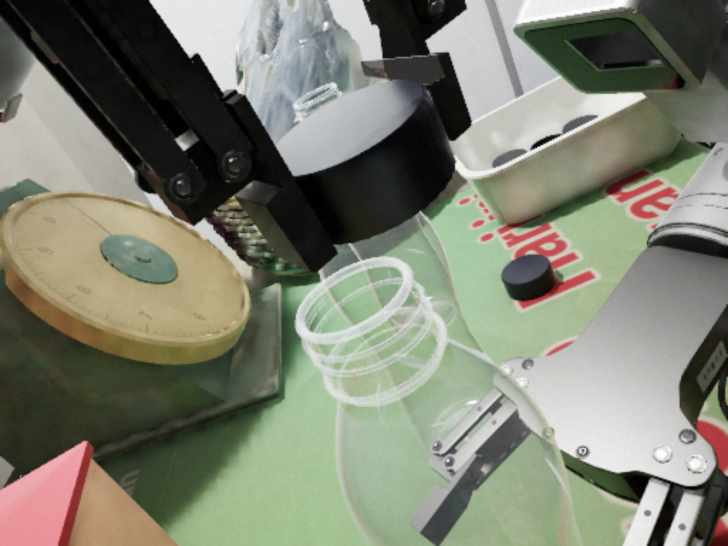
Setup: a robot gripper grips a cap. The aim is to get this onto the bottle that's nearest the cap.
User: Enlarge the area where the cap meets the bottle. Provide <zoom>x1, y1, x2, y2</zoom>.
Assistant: <zoom>270, 60, 640, 430</zoom>
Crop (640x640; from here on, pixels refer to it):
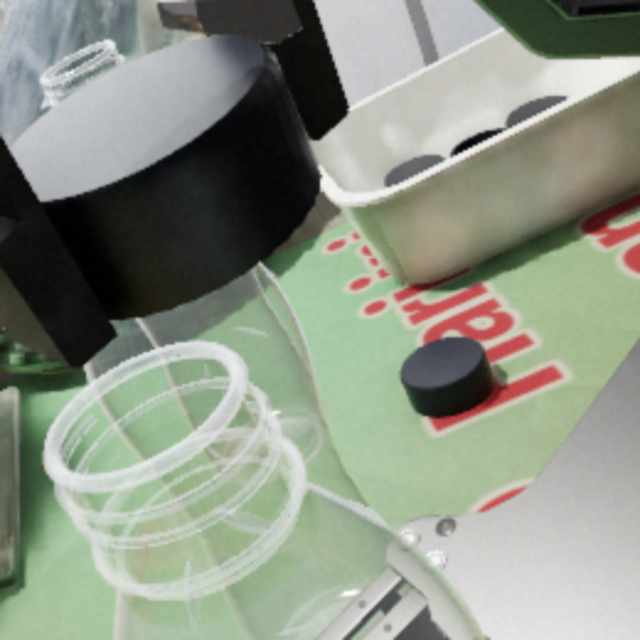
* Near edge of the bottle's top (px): [161, 461]
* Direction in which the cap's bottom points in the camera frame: [0.42, 0.73, 0.54]
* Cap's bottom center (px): [182, 225]
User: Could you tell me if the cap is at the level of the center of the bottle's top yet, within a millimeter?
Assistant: No
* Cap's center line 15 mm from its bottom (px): [135, 132]
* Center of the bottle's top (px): [139, 406]
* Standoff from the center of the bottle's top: 22 mm
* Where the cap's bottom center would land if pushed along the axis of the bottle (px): [245, 352]
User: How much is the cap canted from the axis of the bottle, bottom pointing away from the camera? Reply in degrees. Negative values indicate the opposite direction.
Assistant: 5
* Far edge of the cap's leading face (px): [149, 178]
